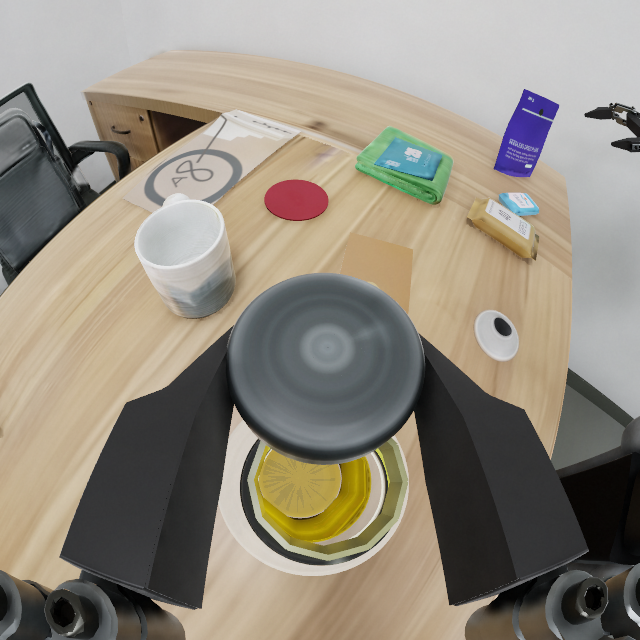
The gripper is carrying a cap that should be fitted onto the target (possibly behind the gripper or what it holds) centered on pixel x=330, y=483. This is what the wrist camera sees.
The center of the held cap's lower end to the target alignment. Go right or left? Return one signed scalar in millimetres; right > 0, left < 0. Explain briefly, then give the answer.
Leading end at (324, 373), target at (330, 483)
Gap along the axis ≈ 3.0 mm
Pushed straight on, it lands at (322, 377)
Its miss has a component of 7.5 px left
Scale that way ≈ 4.49 px/mm
Offset = 7.5 / 4.49 = 1.7 mm
So: +1.7
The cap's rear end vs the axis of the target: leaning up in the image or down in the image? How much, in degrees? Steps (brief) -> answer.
Leading end at (324, 373)
10 mm back along its center line: (326, 355)
If it were straight, that would be at (329, 357)
The difference has a component of 2.0 px up in the image
At about 4.75 px/mm, that's 2.0 / 4.75 = 0.4 mm
Its rear end leans asin(0.4 / 10) = 2° that way, so its leading end points down in the image
So: 2 degrees up
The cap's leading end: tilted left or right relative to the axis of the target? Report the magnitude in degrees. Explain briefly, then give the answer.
Leading end at (324, 373)
10 mm back along its center line: (326, 355)
If it were straight, that would be at (329, 357)
The difference has a component of 3.1 px left
At about 5.09 px/mm, that's 3.1 / 5.09 = 0.6 mm
Its rear end leans asin(0.6 / 10) = 3° that way, so its leading end points right
So: 3 degrees right
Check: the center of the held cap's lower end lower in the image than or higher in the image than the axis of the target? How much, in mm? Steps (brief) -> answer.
Leading end at (324, 373), target at (330, 483)
Gap along the axis ≈ 3.0 mm
Pushed straight on, it lands at (322, 377)
Its miss has a component of 107.1 px up in the image
Scale that way ≈ 4.39 px/mm
Offset = 107.1 / 4.39 = 24.4 mm
So: 24.4 mm higher
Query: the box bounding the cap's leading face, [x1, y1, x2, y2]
[233, 298, 412, 464]
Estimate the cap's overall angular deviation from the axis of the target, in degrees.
4
